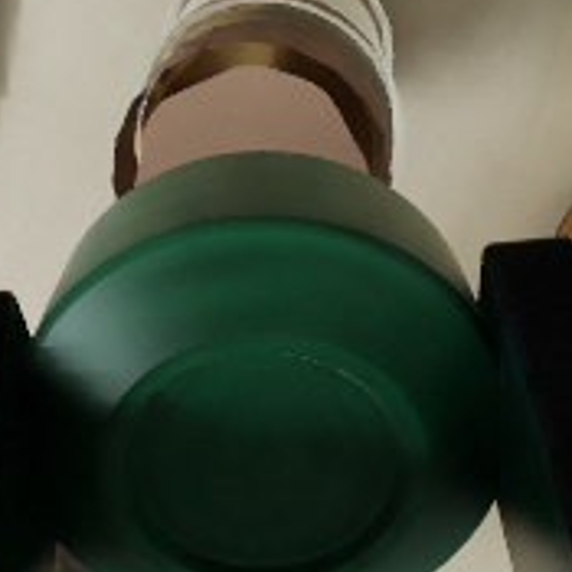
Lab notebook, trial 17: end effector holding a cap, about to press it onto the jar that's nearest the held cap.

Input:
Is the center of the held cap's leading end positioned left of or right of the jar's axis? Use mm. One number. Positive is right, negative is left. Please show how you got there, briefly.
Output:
Leading end at (262, 346), jar at (248, 183)
Gap along the axis ≈ 35.7 mm
Pushed straight on, it lands at (276, 220)
Its miss has a component of 34.2 px right
Scale that way ≈ 7.87 px/mm
Offset = 34.2 / 7.87 = 4.3 mm
=> 4.3
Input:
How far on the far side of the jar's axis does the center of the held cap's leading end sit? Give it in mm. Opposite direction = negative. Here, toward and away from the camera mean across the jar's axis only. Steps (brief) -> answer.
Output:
Leading end at (262, 346), jar at (248, 183)
Gap along the axis ≈ 35.7 mm
Pushed straight on, it lands at (276, 220)
Its miss has a component of 31.8 px farther from the camera
Scale that way ≈ 7.45 px/mm
Offset = 31.8 / 7.45 = 4.3 mm
=> 4.3
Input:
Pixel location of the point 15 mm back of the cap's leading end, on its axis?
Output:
(263, 442)
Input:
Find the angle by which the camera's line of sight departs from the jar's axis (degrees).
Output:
18 degrees
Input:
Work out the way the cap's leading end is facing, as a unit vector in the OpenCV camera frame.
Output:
[0.00, -0.46, 0.89]
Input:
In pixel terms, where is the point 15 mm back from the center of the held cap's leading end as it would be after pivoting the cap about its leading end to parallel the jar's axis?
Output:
(253, 429)
